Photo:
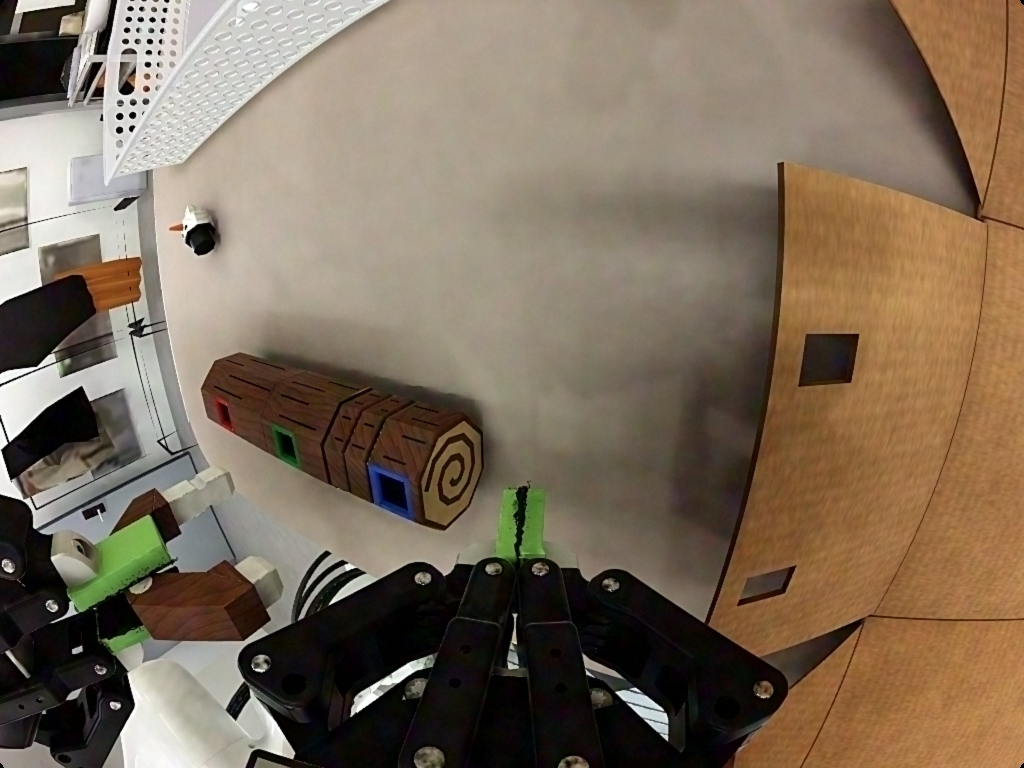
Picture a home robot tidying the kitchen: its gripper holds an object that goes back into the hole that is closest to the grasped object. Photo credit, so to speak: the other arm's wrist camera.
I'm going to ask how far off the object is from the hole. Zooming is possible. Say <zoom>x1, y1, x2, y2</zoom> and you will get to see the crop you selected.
<zoom>160, 340, 380, 560</zoom>
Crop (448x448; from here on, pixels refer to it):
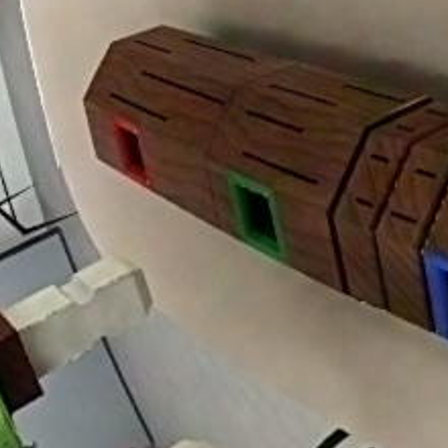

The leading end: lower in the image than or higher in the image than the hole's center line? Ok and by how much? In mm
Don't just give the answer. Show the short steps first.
Leading end at (139, 280), hole at (256, 217)
Gap along the axis ≈ 34.2 mm
Pushed straight in, it lands at (253, 220)
Its miss has a component of 1.2 px down in the image
Scale that way ≈ 4.13 px/mm
Offset = 1.2 / 4.13 = 0.3 mm
So: Lower, 0.3 mm
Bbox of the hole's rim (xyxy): [234, 184, 278, 251]
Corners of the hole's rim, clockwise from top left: (234, 184), (266, 198), (278, 251), (246, 234)
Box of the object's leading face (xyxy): [124, 254, 156, 306]
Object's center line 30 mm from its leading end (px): (31, 338)
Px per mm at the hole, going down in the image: 4.1
